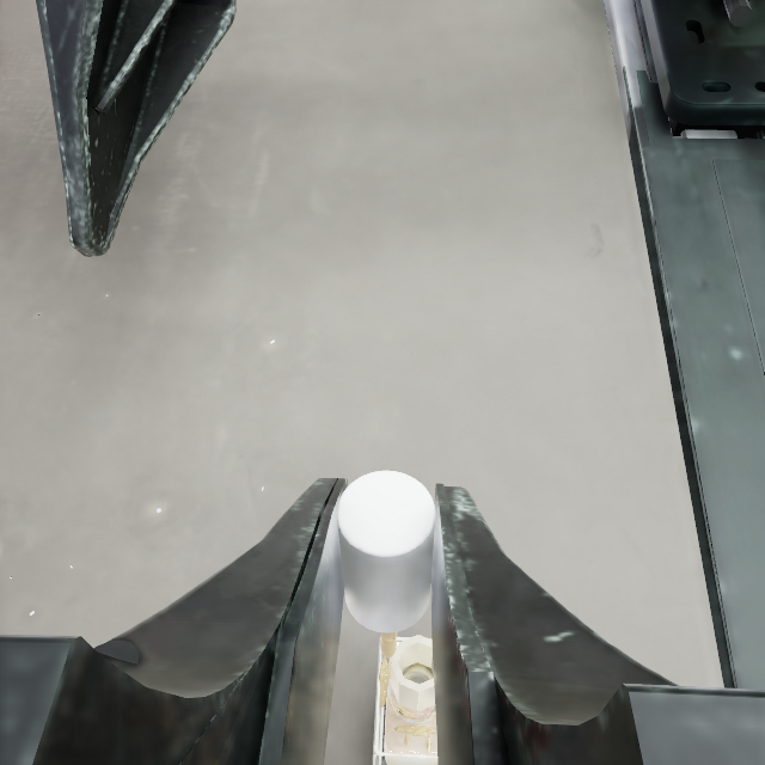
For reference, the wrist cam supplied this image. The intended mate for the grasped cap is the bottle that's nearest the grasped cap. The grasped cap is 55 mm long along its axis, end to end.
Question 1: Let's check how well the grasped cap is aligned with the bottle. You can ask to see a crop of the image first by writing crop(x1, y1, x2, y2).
crop(320, 560, 470, 710)
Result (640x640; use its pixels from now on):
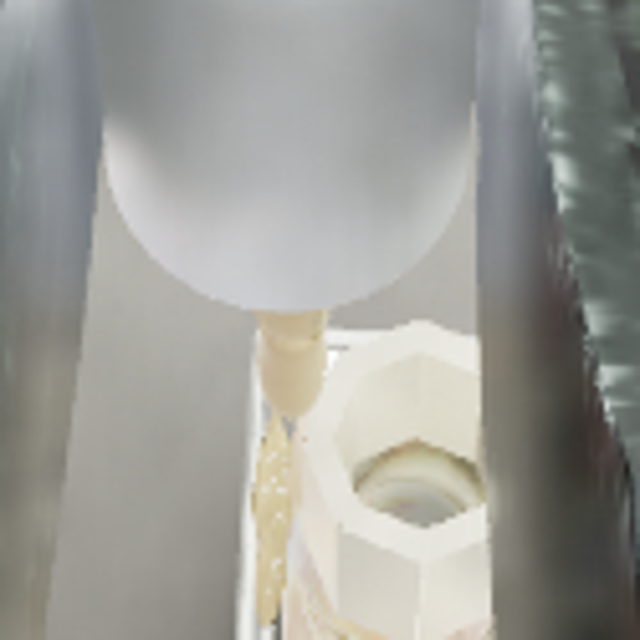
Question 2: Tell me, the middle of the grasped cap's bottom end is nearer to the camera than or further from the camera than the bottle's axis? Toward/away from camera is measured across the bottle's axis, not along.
Further
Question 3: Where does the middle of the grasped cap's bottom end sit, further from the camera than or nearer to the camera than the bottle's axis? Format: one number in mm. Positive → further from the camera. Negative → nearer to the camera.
2
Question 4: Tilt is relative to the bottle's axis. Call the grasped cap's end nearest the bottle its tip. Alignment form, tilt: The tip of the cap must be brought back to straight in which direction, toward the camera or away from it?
The tip must be brought back 5.7° away from the camera.
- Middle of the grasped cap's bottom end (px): (293,393)
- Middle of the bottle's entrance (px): (421,439)
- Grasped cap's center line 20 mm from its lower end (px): (289,212)
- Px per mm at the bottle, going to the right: 21.4
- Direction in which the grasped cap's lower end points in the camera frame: [0.01, 0.63, 0.78]
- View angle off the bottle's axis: 15.4°
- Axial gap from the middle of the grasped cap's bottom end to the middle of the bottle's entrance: 1 mm
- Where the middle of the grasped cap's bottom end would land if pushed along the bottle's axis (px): (293,400)
